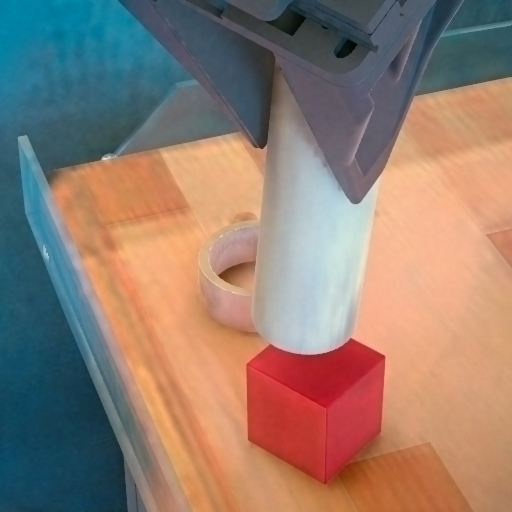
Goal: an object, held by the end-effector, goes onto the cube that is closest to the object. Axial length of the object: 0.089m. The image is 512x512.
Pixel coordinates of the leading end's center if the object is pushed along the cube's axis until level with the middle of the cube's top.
(302,370)
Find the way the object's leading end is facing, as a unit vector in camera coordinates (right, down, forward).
[-0.07, 0.75, 0.66]
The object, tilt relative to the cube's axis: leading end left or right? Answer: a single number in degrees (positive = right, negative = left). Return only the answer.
-4
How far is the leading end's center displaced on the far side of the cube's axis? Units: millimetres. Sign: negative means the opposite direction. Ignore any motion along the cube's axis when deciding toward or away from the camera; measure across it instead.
-4.9
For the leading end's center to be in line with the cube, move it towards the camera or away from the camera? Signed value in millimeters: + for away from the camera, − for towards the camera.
+4.9
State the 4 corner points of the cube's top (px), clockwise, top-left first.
(244,363), (306,312), (387,354), (326,409)
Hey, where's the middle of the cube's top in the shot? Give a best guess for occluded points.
(316,359)
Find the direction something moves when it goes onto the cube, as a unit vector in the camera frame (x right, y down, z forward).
[0.00, 0.78, 0.62]
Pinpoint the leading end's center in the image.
(303,318)
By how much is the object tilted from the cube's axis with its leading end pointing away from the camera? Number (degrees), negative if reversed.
+3
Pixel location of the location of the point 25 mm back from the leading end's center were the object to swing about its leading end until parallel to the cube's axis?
(305,246)
